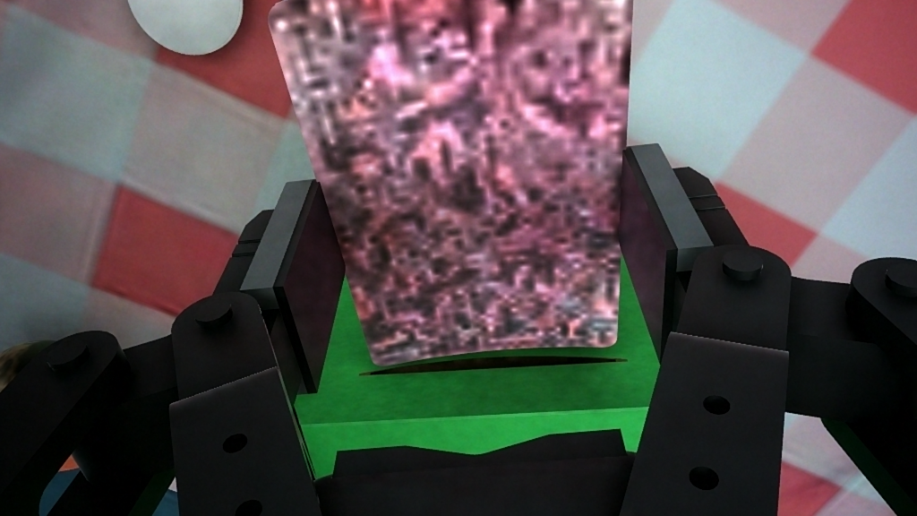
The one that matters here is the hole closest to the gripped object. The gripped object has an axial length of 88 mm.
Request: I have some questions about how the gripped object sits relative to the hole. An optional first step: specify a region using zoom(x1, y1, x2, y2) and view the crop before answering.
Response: zoom(310, 0, 810, 500)
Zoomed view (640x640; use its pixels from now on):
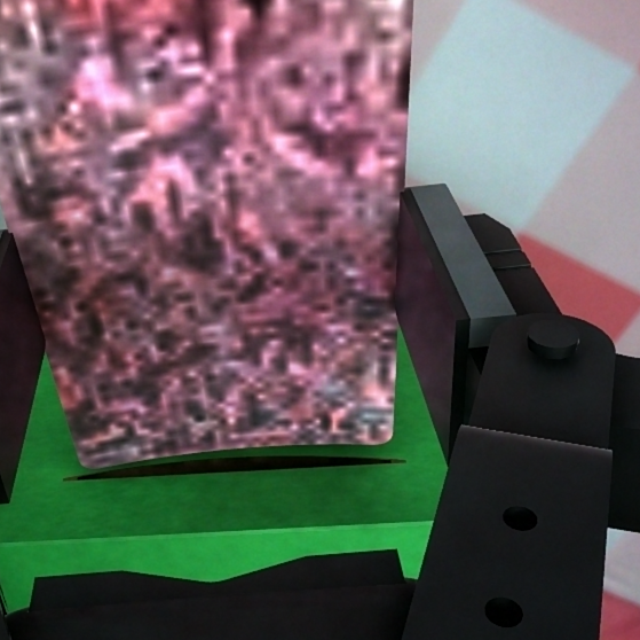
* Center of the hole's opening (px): x=232, y=464
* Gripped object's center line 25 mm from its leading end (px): x=222, y=354
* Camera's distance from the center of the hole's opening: 17.0 cm
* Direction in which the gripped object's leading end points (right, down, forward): [0.12, 0.74, 0.66]
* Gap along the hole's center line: 2.6 mm
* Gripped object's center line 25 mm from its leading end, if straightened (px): x=227, y=334

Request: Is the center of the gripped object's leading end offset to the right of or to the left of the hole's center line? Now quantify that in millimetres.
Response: 0.6 mm right

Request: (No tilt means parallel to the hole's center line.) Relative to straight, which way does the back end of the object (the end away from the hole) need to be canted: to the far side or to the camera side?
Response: Far side

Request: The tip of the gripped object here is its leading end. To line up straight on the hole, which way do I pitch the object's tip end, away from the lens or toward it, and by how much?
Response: Toward the lens, 13°
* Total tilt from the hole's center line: 13°
